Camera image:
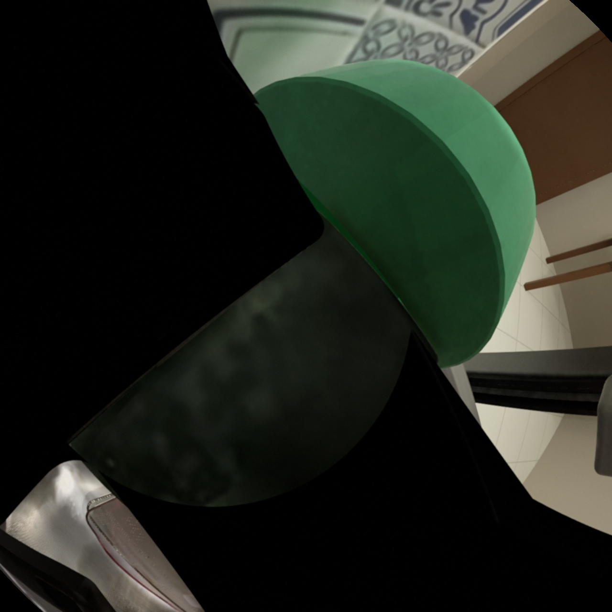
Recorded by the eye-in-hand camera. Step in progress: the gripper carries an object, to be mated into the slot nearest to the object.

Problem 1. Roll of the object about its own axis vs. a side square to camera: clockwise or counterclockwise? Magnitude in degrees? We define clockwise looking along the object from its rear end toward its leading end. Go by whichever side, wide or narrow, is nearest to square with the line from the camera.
Clockwise, 15°
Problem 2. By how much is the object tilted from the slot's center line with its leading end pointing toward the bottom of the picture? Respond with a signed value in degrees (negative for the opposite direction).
-1
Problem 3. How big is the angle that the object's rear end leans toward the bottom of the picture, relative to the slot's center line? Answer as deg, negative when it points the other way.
1
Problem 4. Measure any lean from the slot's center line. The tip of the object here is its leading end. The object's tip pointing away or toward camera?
toward
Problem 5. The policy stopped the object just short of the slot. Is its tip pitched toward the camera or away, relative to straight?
Its tip is pitched toward the camera.
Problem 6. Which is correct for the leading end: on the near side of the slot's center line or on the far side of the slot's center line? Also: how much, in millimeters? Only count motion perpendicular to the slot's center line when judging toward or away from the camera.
Near side, 5 mm
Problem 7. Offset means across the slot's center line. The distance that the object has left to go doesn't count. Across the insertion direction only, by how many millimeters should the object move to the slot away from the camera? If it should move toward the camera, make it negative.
+5 mm
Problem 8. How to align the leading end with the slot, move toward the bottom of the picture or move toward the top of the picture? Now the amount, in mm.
Up, 19 mm
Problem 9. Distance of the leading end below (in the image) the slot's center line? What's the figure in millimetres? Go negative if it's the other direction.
19
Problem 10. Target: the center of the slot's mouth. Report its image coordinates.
[331, 252]
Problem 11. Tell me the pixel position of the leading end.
[370, 290]
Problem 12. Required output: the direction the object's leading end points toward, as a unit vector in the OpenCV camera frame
[0.69, -0.67, 0.26]
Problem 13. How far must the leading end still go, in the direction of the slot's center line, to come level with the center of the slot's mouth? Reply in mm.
2 mm
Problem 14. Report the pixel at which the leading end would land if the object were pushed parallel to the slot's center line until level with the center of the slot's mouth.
[374, 286]
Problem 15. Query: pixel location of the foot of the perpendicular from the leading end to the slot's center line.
[328, 256]
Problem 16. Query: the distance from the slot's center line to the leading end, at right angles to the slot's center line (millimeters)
20 mm
